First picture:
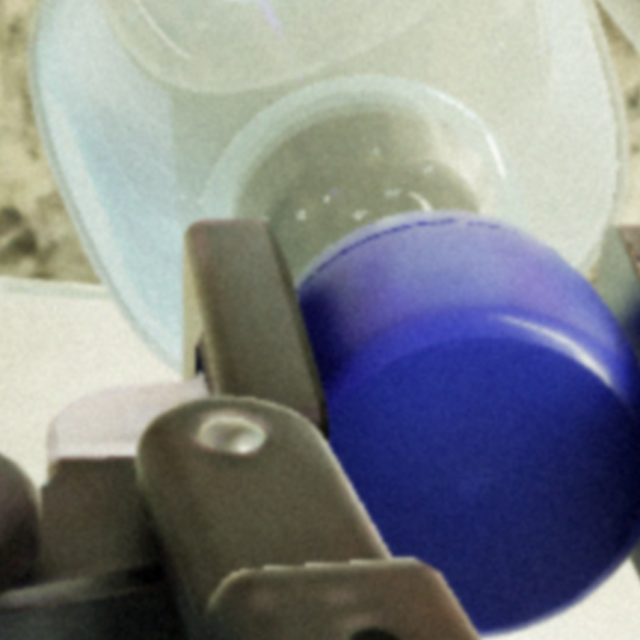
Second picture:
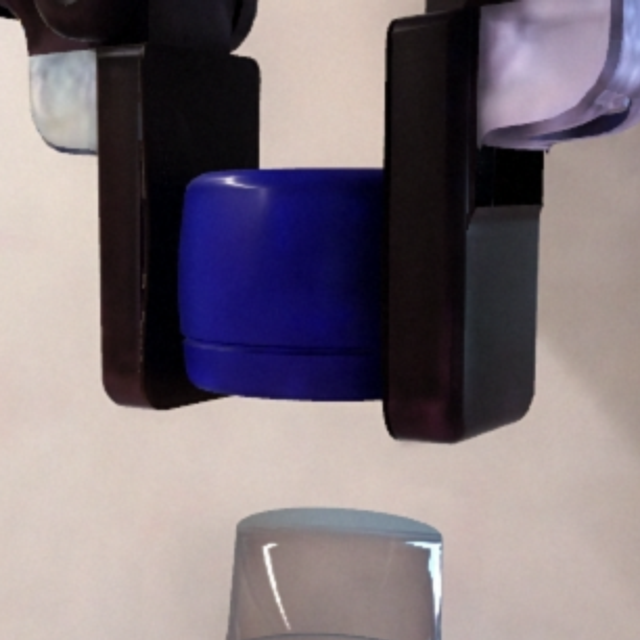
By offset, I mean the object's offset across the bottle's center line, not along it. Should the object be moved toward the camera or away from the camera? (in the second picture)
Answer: away from the camera

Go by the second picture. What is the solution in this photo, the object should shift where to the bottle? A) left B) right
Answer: B

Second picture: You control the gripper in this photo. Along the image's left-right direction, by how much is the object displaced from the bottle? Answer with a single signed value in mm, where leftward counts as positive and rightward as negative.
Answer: +3 mm
